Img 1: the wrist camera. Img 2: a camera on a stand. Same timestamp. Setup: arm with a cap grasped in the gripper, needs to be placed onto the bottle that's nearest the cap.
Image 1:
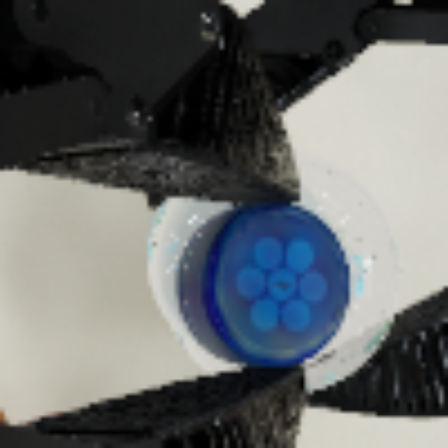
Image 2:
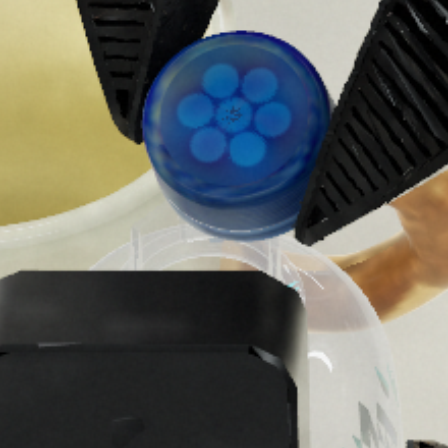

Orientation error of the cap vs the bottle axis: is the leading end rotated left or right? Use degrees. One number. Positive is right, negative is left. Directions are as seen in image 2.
+8

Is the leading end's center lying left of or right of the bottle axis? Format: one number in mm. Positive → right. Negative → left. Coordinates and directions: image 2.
+9

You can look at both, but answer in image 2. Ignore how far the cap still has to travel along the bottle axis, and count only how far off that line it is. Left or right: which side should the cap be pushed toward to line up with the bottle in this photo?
left

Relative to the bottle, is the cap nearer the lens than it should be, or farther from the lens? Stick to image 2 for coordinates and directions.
Farther

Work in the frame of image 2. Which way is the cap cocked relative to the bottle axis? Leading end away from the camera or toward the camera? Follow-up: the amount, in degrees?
Away, 15°

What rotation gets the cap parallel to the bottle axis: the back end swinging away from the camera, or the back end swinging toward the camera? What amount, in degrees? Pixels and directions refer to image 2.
Away, 15°
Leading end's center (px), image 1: [248, 285]
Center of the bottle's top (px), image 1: [304, 282]
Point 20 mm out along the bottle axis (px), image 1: [319, 288]
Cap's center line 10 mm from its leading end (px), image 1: [268, 285]
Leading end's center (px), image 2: [250, 152]
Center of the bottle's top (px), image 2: [203, 252]
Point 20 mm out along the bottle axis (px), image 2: [197, 179]
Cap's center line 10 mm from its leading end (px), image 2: [240, 129]
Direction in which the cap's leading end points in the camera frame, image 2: [0.13, 0.31, 0.94]
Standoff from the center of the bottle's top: 13 mm
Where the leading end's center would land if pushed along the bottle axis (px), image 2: [253, 200]
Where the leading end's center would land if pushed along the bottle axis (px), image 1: [242, 282]

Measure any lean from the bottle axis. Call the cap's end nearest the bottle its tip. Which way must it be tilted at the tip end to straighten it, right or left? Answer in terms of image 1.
right

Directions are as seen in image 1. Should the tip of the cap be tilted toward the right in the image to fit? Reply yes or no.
yes
